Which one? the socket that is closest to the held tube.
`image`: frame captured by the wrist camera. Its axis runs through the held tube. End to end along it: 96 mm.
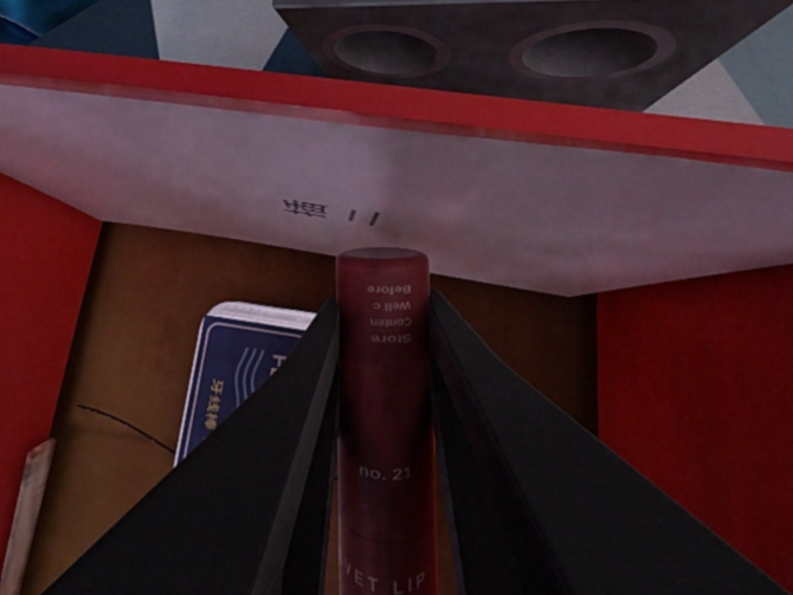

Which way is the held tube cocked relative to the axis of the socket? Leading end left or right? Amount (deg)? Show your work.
Leading end at (381, 252)
50 mm back along its center line: (385, 467)
If it were straight, that would be at (357, 480)
The difference has a component of 27.9 px right
At about 4.41 px/mm, that's 27.9 / 4.41 = 6.3 mm
Its rear end leans asin(6.3 / 50) = 7° that way, so its leading end points left
Final answer: left, 7°
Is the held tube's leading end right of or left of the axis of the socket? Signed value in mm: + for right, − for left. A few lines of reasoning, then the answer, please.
Leading end at (381, 252), socket at (385, 54)
Gap along the axis ≈ 51.1 mm
Pushed straight in, it lands at (402, 56)
Its miss has a component of 16.8 px right
Scale that way ≈ 3.77 px/mm
Offset = 16.8 / 3.77 = 4.5 mm
Final answer: 4.5
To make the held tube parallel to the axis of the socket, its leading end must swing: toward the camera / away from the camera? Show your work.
Leading end at (381, 252)
50 mm back along its center line: (385, 467)
If it were straight, that would be at (357, 480)
The difference has a component of 14.0 px away from the camera
At about 2.52 px/mm, that's 14.0 / 2.52 = 5.6 mm
Its rear end leans asin(5.6 / 50) = 6° that way, so its leading end points toward the camera
Final answer: away
